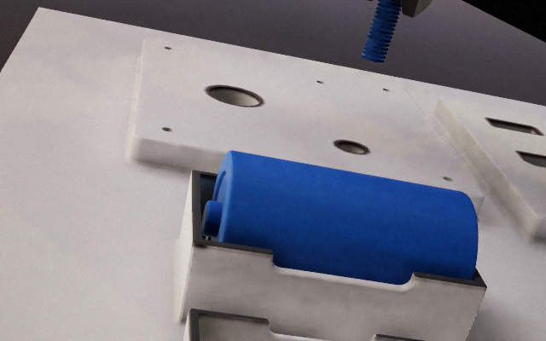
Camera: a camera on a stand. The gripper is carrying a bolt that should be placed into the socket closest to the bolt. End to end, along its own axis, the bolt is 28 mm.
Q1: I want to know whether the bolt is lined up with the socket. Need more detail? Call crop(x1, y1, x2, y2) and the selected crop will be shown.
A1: crop(240, 0, 510, 270)
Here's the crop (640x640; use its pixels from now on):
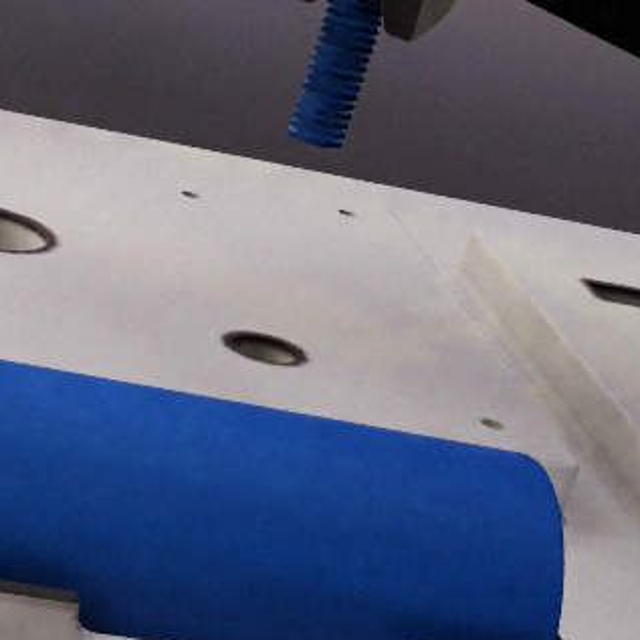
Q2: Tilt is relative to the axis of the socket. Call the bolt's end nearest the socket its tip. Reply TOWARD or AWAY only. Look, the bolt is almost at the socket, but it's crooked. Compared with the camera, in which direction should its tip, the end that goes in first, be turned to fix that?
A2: AWAY
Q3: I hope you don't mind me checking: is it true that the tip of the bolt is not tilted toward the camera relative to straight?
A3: No
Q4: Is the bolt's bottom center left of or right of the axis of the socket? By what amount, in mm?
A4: 1.2 mm left
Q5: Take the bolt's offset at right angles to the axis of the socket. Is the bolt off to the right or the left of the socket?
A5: It's off to the left.
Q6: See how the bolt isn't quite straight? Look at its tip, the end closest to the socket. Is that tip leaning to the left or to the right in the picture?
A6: Left
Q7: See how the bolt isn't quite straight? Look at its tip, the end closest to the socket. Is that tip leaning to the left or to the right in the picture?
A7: Left
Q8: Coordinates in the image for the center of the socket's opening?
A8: (264, 348)
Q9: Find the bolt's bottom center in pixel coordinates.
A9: (313, 141)
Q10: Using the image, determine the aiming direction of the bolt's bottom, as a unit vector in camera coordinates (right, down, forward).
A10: [-0.28, 0.92, 0.27]
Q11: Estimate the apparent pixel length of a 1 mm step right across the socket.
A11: 7.2
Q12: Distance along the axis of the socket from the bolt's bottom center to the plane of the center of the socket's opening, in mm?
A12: 30.7 mm
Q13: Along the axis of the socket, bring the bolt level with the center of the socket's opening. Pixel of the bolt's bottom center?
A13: (254, 352)
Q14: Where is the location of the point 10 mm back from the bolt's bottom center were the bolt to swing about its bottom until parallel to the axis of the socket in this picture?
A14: (333, 69)
